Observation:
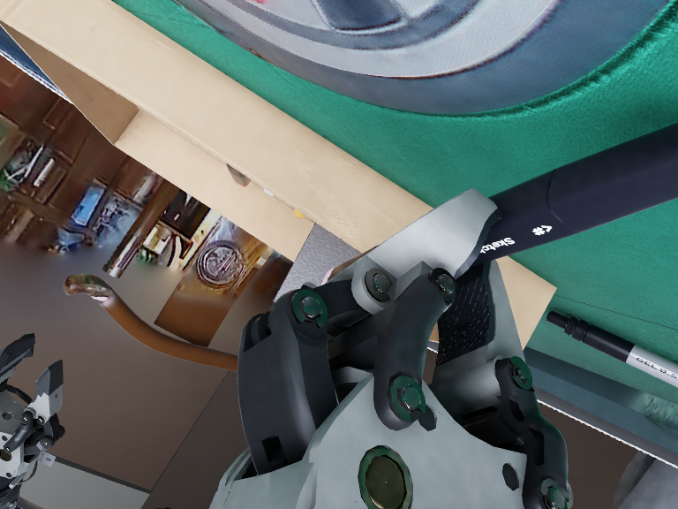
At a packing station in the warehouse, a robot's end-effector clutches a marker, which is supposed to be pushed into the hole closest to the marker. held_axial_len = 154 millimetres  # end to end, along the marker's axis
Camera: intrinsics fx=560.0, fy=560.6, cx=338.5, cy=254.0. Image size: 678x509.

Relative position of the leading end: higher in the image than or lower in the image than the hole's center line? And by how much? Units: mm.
0.0 mm
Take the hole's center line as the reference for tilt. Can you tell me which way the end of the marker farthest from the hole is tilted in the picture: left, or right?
Right
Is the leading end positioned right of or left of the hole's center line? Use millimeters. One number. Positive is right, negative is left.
+0.8
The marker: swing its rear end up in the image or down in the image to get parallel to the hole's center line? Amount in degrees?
down, 9 degrees
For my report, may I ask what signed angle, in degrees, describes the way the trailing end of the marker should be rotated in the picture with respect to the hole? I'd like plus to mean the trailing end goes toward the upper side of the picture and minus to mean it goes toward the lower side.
-9°
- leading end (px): [334, 286]
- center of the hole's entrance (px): [310, 295]
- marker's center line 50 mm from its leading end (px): [406, 259]
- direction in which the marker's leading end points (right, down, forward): [-0.52, 0.24, 0.82]
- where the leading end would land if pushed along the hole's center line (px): [311, 295]
